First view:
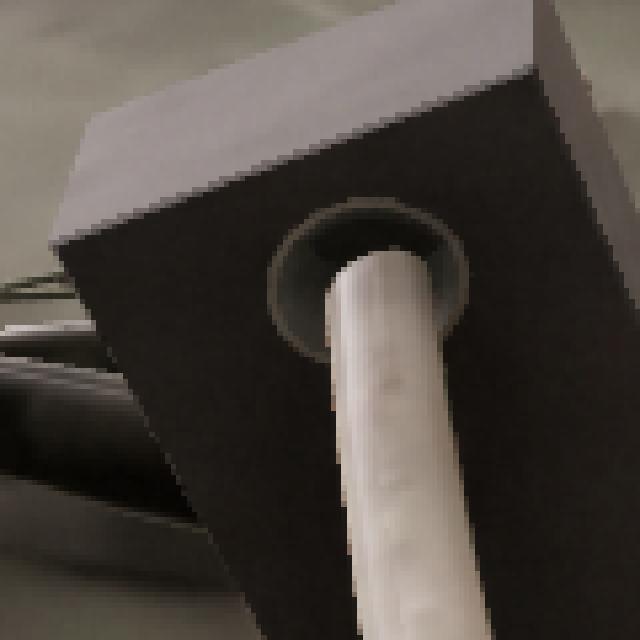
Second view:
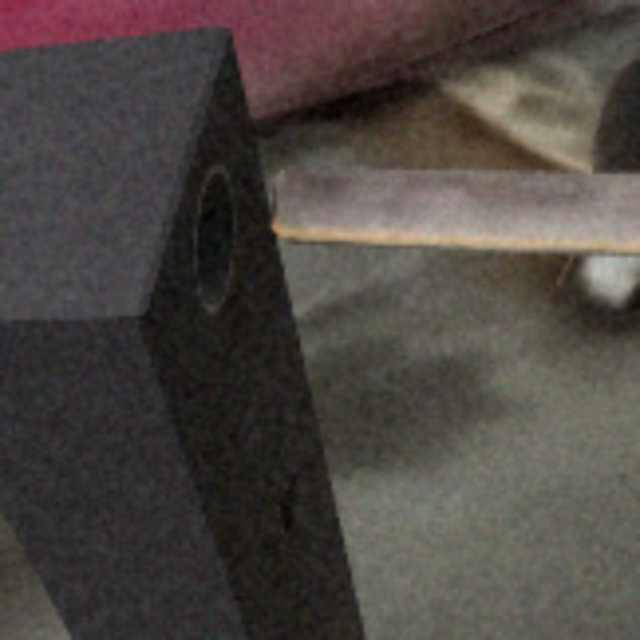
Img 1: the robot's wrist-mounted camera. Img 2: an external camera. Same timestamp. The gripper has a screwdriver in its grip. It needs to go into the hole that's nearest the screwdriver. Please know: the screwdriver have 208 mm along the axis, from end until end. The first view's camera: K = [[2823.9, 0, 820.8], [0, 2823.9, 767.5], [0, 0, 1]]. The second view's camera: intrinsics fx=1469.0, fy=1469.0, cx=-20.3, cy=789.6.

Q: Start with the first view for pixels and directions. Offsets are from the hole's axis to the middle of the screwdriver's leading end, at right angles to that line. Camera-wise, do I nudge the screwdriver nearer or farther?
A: farther
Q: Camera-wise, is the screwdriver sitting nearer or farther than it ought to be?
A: nearer
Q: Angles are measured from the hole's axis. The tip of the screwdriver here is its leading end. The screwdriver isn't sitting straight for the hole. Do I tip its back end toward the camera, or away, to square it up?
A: Toward
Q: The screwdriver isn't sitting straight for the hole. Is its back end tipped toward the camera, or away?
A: Away
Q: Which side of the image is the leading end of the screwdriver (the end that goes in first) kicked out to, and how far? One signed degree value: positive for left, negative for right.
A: 8°
